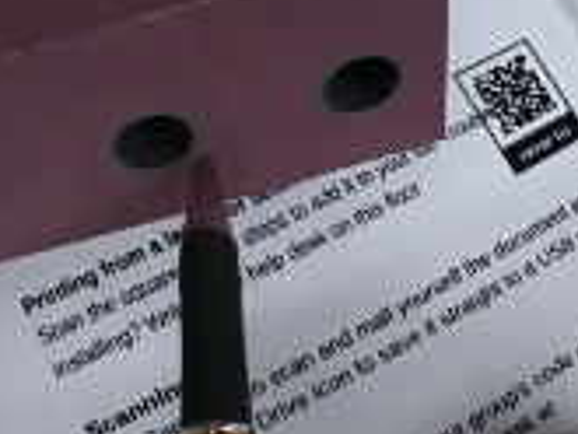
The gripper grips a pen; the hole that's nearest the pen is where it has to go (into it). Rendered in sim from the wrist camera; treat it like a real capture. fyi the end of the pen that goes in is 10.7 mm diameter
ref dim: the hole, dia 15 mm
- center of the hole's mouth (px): (153, 143)
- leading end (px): (204, 161)
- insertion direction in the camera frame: [-0.21, -0.73, 0.65]
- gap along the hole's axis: 4 mm
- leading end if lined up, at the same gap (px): (157, 158)
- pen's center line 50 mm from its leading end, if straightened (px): (271, 398)
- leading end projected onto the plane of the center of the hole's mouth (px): (200, 146)

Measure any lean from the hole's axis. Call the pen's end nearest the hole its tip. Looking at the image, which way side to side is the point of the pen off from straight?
Right

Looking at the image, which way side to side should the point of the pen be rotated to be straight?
Left

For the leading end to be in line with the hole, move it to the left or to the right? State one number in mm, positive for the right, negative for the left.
-8

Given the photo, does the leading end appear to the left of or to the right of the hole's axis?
right

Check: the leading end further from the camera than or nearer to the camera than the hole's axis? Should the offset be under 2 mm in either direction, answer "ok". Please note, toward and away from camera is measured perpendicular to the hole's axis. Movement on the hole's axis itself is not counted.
further
